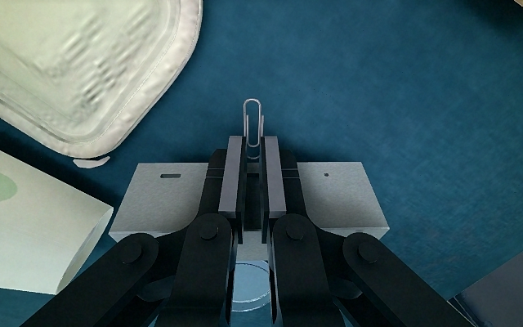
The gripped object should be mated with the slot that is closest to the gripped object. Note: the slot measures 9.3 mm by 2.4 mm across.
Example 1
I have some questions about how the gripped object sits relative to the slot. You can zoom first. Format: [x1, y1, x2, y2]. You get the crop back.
[180, 90, 300, 210]
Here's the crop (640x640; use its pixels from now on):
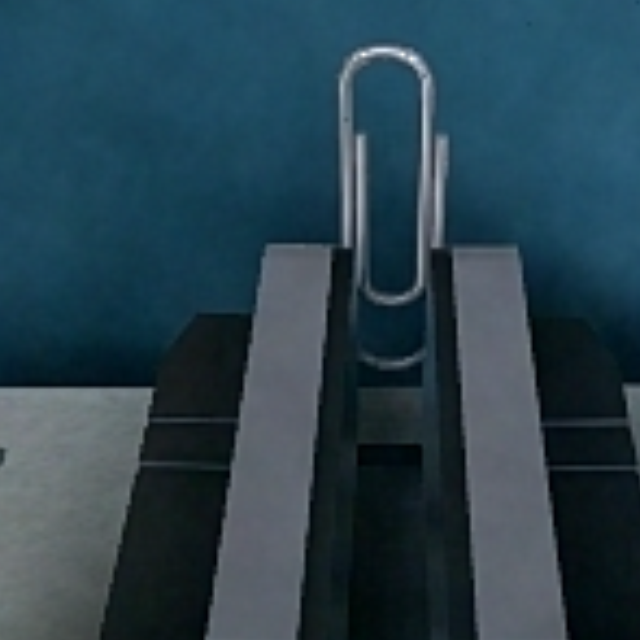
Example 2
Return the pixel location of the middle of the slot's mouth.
(372, 454)
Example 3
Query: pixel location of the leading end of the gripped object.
(391, 368)
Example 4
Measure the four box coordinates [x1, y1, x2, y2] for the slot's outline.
[319, 443, 425, 465]
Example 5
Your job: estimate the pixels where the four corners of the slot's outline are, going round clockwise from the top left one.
(319, 444), (424, 443), (425, 464), (319, 465)
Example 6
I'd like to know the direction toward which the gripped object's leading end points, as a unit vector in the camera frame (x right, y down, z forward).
[-0.03, 0.77, 0.64]
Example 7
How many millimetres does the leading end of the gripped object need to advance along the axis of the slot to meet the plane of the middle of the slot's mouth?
9.5 mm
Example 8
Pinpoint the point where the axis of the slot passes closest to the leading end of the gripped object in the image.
(371, 382)
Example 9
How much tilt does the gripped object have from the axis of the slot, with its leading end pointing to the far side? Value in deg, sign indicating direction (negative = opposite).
-8
